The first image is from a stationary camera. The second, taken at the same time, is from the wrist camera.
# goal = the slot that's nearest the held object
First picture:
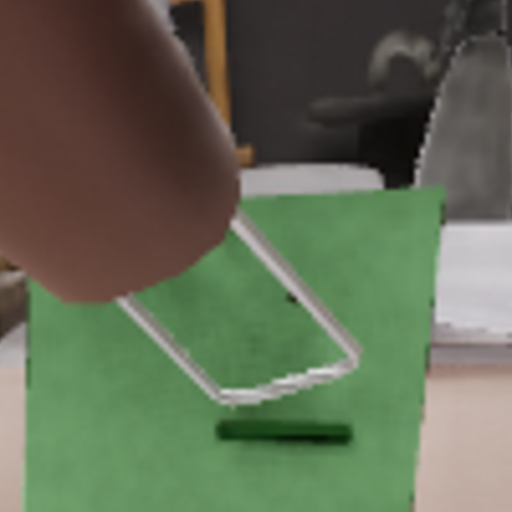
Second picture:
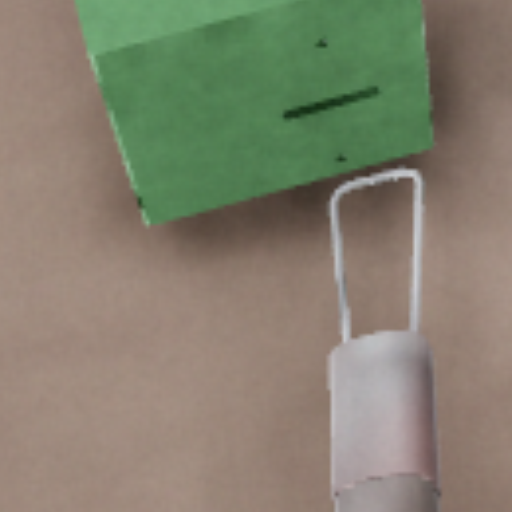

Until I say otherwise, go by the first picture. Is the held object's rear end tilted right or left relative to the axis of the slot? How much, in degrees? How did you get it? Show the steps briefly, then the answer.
Leading end at (294, 386)
30 mm back along its center line: (124, 202)
If it were straight, that would be at (247, 272)
The difference has a component of 129.0 px left
At about 19.47 px/mm, that's 129.0 / 19.47 = 6.6 mm
Its rear end leans asin(6.6 / 30) = 13° that way, so its leading end points right
Final answer: Left, 13°
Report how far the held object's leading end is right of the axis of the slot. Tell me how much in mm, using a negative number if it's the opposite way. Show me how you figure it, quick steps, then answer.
Leading end at (294, 386), slot at (282, 432)
Gap along the axis ≈ 14.4 mm
Pushed straight in, it lands at (305, 412)
Its miss has a component of 22.4 px right
Scale that way ≈ 10.0 px/mm
Offset = 22.4 / 10.0 = 2.2 mm
Final answer: 2.2
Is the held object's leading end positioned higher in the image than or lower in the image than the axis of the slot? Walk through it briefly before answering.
Leading end at (294, 386), slot at (282, 432)
Gap along the axis ≈ 14.4 mm
Pushed straight in, it lands at (305, 412)
Its miss has a component of 19.1 px up in the image
Scale that way ≈ 10.16 px/mm
Offset = 19.1 / 10.16 = 1.9 mm
Final answer: Higher
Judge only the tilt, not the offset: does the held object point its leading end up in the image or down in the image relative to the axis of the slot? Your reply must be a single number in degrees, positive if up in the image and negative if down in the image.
-8
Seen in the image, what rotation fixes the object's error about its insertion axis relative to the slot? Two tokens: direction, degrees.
clockwise 14
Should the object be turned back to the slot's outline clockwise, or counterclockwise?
clockwise
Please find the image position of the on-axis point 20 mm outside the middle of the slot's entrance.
(259, 398)
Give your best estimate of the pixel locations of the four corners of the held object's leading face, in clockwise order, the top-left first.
(232, 399), (360, 360), (362, 371), (233, 409)
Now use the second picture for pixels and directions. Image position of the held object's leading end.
(375, 175)
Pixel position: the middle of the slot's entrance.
(332, 103)
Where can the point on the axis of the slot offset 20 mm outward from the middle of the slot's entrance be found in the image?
(372, 223)
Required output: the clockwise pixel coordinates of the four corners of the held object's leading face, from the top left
(333, 183), (415, 162), (418, 167), (336, 188)
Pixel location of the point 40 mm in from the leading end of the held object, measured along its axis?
(386, 436)
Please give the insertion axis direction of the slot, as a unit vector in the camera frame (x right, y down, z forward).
[-0.26, -0.80, 0.54]
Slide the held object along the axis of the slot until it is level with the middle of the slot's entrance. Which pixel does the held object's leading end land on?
(346, 90)
